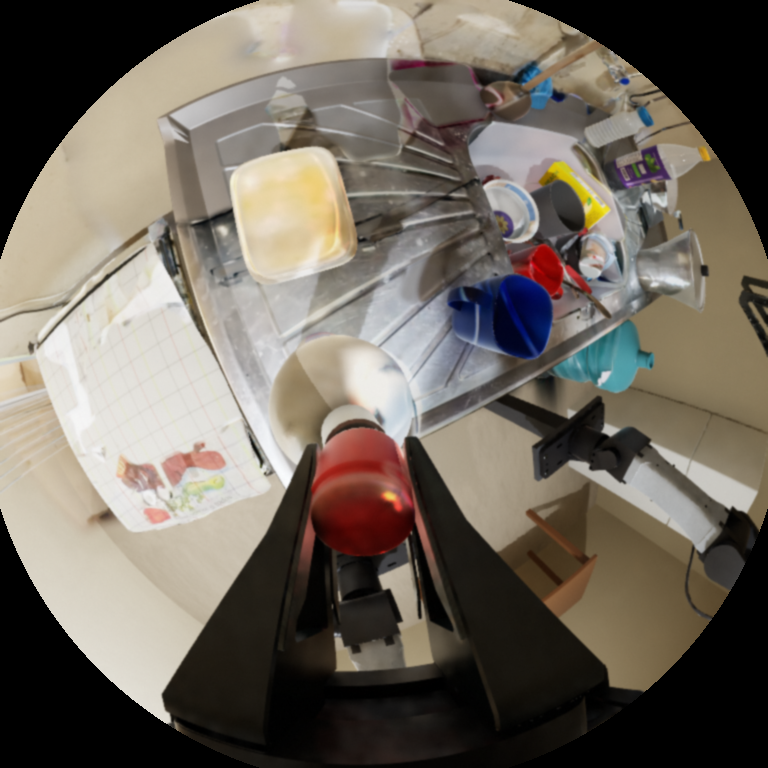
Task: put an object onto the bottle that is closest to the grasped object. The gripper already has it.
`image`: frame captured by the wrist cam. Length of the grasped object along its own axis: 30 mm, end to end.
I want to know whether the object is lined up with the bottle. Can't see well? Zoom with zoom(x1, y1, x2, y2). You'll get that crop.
zoom(240, 350, 440, 550)
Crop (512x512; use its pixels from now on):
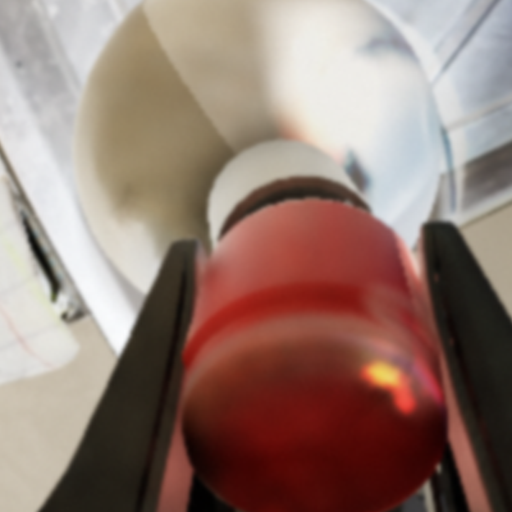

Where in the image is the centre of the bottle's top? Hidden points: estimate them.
[299, 254]

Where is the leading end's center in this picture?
[312, 294]

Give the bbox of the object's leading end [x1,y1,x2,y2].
[203, 194, 420, 380]

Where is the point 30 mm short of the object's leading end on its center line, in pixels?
[316, 454]

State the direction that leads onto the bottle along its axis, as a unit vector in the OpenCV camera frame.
[-0.26, -0.21, 0.94]

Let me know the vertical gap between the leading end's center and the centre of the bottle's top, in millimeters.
5.0 mm

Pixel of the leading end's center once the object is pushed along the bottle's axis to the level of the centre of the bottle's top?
[305, 276]

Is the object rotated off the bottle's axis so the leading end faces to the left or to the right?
right

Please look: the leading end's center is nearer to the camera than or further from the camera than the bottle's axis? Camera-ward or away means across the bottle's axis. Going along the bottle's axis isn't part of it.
further

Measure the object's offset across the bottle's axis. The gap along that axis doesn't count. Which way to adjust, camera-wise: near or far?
Near.

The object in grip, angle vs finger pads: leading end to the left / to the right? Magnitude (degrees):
0 deg
